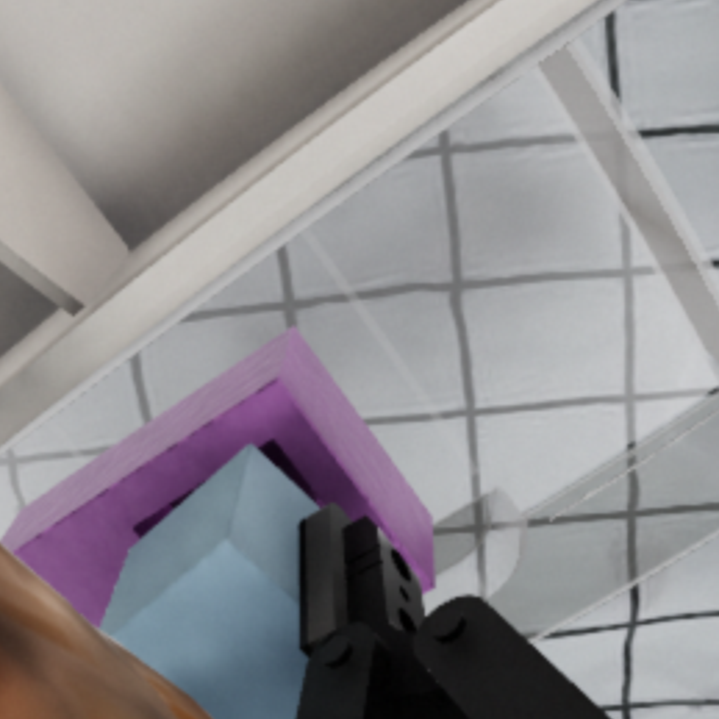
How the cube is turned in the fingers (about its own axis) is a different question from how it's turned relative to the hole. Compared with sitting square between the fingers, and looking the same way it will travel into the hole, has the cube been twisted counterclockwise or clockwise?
counterclockwise
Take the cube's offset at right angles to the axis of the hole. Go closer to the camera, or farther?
Farther.
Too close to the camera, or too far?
Too close.
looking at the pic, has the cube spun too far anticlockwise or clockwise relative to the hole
anticlockwise
